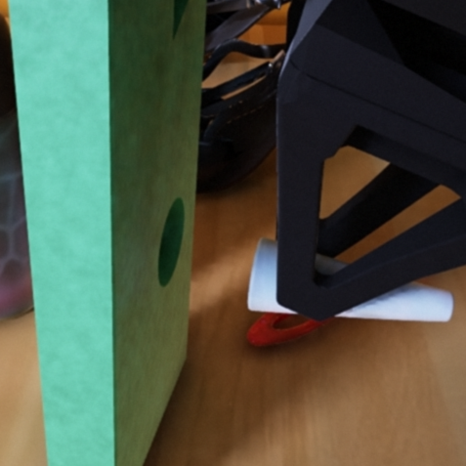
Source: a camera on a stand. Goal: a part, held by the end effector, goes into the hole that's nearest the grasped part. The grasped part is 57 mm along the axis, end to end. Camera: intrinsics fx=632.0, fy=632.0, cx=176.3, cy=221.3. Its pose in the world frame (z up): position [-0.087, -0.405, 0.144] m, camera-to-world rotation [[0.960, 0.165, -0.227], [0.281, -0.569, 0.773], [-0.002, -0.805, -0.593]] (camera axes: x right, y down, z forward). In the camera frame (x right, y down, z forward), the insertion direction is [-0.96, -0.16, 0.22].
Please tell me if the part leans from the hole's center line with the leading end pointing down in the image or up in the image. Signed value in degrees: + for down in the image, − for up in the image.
0
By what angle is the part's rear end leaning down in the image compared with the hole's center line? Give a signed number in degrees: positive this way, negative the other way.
0
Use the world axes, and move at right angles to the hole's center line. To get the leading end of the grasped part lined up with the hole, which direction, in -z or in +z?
+z
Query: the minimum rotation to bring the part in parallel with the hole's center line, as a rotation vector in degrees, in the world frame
[0, 0, 0]
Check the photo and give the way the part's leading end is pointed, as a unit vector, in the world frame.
[-1.00, -0.01, 0.00]
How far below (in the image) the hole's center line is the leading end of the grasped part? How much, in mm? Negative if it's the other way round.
+4.9
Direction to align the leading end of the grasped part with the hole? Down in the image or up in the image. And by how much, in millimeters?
Up, 4.9 mm
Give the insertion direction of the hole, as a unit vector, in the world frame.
[-1.00, -0.01, 0.00]
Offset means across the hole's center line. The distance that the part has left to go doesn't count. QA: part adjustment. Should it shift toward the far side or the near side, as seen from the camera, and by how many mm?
Near side, 2.8 mm
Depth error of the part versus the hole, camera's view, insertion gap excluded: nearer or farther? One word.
farther
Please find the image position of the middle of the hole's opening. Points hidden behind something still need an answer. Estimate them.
(171, 242)
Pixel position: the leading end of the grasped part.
(254, 272)
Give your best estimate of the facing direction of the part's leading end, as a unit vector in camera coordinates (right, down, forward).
[-0.96, -0.15, 0.22]
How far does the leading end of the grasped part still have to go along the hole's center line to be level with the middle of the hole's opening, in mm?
26.4 mm
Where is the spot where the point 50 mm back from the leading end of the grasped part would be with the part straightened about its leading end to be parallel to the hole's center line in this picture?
(426, 303)
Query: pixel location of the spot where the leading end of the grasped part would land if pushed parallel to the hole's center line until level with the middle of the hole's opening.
(171, 257)
